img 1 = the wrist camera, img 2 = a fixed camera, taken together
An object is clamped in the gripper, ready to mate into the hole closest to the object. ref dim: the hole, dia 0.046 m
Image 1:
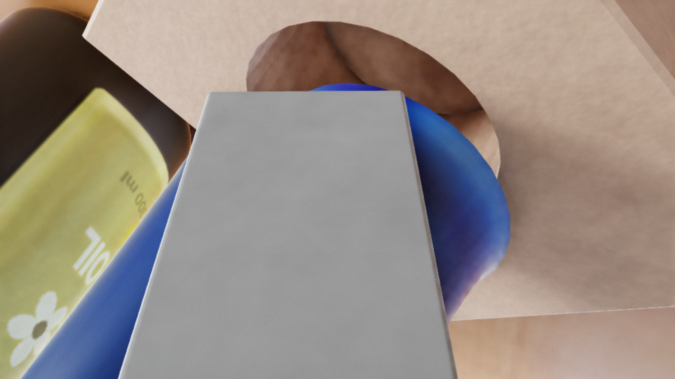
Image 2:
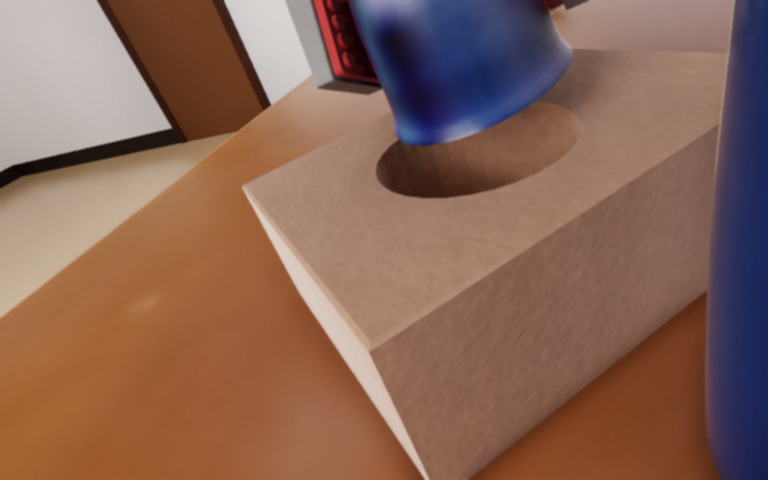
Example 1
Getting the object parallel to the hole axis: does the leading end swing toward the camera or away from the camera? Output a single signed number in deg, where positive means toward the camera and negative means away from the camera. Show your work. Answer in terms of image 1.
If it were straight, the object would be seen about 58° from end-on
It's seen about 51° from end-on
Its back end leans 58 - 51 = 7° toward the camera, so its leading end points away from the camera
Final answer: 7
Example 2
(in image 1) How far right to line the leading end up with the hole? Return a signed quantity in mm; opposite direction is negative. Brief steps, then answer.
Leading end at (382, 197), hole at (365, 135)
Gap along the axis ≈ 9.8 mm
Pushed straight in, it lands at (403, 153)
Its miss has a component of 42.9 px right
Scale that way ≈ 5.84 px/mm
Offset = 42.9 / 5.84 = 7.3 mm
Final answer: -7.3
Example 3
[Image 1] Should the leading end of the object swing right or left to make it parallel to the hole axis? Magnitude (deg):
9° left
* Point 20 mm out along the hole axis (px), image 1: (314, 227)
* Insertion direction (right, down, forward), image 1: [0.41, -0.75, 0.51]
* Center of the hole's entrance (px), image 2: (471, 143)
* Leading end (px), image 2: (476, 89)
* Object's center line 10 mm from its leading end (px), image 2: (459, 48)
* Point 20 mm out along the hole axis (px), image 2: (452, 55)
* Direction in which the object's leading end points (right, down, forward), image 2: [0.47, 0.70, 0.53]
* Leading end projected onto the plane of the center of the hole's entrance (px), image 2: (483, 129)
